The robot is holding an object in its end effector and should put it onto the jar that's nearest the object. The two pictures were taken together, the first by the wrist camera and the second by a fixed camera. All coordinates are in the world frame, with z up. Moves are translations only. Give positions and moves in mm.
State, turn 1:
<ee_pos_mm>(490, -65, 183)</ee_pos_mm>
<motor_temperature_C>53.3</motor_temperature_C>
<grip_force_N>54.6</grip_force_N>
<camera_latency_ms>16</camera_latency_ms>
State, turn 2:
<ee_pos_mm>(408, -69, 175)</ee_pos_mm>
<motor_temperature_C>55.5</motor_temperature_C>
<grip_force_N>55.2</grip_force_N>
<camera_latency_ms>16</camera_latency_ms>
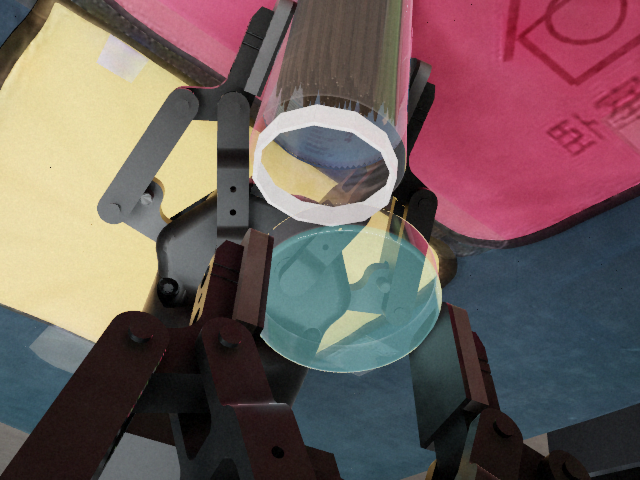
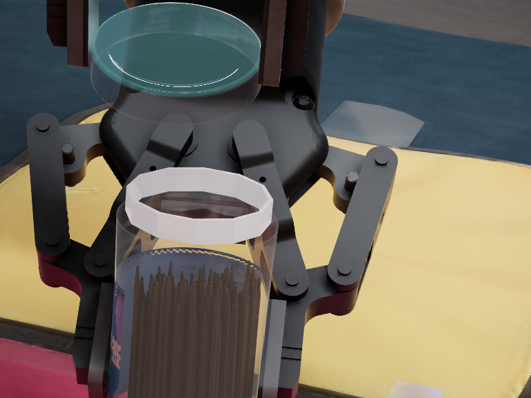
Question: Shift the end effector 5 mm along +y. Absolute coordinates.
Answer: (408, -64, 175)
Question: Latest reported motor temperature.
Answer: 55.5 C
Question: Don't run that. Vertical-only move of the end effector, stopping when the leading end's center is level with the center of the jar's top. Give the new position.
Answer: (408, -69, 135)
